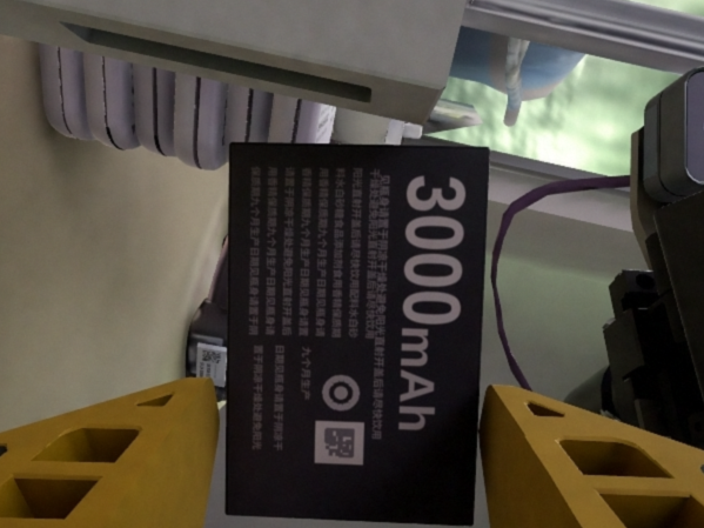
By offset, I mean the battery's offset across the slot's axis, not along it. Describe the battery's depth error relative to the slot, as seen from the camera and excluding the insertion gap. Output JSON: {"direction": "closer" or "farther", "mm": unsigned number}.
{"direction": "farther", "mm": 8.2}

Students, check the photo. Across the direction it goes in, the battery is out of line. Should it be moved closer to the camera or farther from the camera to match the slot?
Closer

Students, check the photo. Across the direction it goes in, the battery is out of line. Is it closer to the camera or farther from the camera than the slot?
Farther

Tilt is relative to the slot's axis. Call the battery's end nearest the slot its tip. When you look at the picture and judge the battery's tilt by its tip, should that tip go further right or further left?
The tip should go further right.

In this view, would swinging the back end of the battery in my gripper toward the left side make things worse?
No

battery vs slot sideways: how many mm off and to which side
26.2 mm, right

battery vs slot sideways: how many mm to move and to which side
26.2 mm, left

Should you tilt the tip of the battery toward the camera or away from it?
toward

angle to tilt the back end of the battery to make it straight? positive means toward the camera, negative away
-2.4°
